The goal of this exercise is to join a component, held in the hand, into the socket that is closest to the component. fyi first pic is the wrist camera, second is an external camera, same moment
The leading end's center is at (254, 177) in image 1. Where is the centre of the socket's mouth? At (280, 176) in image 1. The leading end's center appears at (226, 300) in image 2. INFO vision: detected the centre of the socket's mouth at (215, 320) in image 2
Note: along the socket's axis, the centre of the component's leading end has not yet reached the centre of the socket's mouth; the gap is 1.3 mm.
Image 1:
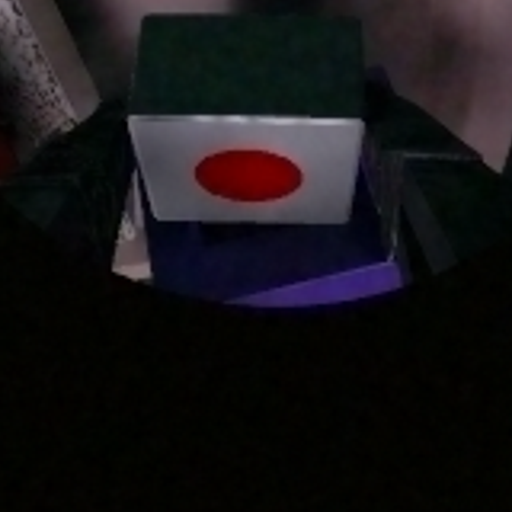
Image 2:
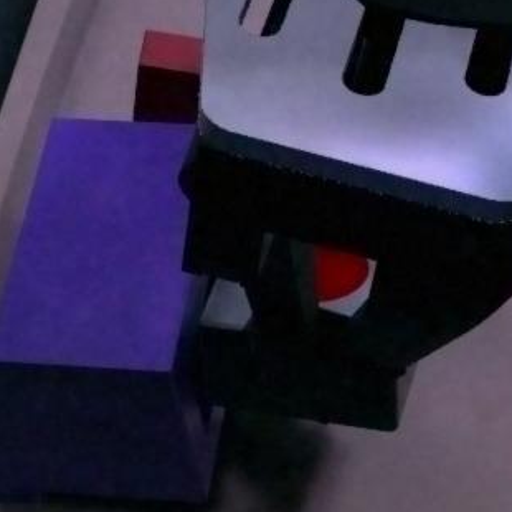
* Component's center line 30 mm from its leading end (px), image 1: (245, 87)
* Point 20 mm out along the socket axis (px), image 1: (270, 122)
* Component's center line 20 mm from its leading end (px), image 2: (330, 312)
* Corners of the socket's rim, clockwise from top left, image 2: (224, 203), (239, 273), (206, 438), (189, 372)
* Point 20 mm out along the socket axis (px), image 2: (321, 326)
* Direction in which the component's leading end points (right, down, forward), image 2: [-0.98, -0.12, 0.14]
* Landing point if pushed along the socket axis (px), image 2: (220, 300)
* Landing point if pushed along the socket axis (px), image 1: (254, 180)

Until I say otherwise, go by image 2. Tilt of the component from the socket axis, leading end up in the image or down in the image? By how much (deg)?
Up, 3°

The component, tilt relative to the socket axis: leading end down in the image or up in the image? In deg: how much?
Up, 3°

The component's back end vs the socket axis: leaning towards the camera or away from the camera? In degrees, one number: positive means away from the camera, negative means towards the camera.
-2

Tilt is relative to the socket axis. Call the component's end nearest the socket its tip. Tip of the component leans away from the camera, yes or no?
Yes

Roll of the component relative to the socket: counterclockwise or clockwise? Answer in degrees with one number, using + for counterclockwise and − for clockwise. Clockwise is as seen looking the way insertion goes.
-14

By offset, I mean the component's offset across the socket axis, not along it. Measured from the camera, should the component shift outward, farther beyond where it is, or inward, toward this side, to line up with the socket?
Inward

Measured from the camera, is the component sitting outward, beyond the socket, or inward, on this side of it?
Outward
